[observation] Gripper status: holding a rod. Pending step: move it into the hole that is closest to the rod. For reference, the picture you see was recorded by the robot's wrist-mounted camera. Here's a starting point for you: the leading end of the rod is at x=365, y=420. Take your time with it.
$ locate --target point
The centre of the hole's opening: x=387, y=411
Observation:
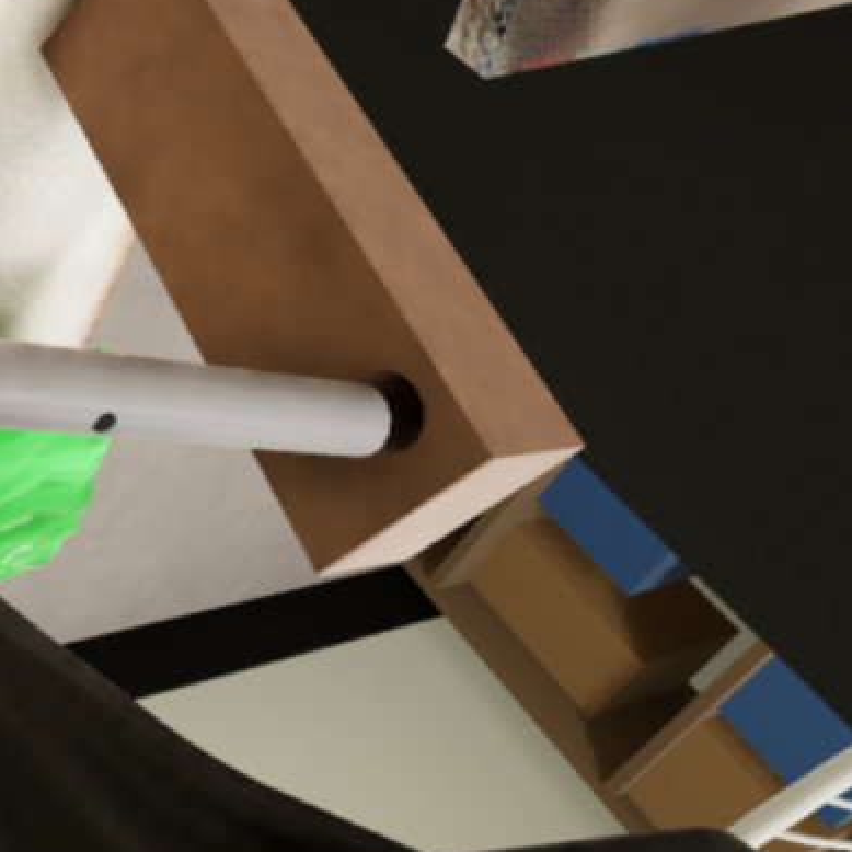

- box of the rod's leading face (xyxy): [336, 384, 396, 456]
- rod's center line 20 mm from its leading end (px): x=237, y=407
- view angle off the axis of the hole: 36°

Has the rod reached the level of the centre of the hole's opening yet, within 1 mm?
no
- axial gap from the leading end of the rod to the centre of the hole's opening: 0.65 cm
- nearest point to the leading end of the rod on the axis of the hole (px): x=350, y=415
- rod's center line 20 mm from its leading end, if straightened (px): x=239, y=434
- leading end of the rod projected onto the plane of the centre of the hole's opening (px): x=402, y=416

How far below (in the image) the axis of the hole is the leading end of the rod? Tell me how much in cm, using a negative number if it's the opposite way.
+0.08

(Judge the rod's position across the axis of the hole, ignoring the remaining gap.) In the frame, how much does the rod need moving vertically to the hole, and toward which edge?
0.8 mm, toward the top edge

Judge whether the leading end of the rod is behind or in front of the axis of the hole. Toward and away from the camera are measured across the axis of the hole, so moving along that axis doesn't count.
in front

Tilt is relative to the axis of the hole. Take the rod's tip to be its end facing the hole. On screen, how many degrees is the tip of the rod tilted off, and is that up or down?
7°, down

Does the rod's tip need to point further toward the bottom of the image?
No
